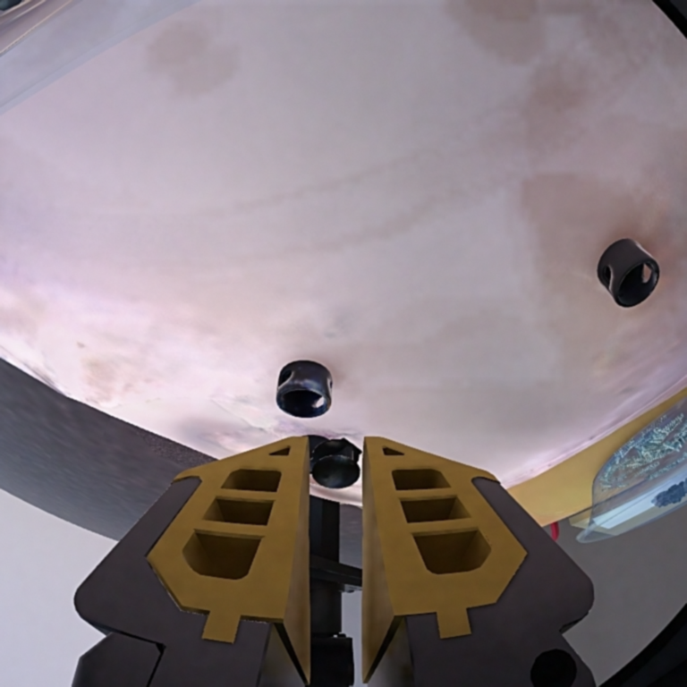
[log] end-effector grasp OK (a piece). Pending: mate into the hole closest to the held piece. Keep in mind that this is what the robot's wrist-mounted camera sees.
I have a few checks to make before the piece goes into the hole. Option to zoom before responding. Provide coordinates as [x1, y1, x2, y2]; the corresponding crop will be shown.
[250, 290, 460, 500]
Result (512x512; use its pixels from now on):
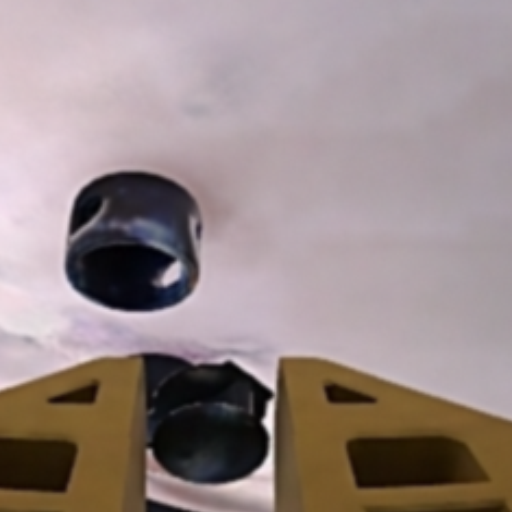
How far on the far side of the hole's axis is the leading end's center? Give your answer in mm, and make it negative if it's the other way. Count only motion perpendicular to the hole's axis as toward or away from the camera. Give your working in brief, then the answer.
Leading end at (210, 401), hole at (131, 277)
Gap along the axis ≈ 12.9 mm
Pushed straight in, it lands at (212, 309)
Its miss has a component of 27.3 px farther from the camera
Scale that way ≈ 4.55 px/mm
Offset = 27.3 / 4.55 = 6.0 mm
So: 6.0
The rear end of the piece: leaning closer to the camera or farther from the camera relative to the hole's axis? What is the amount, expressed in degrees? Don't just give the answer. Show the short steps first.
If it were straight, the piece would be seen about 63° from end-on
It's seen about 47° from end-on
Its rear end leans 63 - 47 = 16° closer to the camera, so its leading end points farther from the camera
So: closer, 16°
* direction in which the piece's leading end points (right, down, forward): [-0.01, -0.49, 0.87]
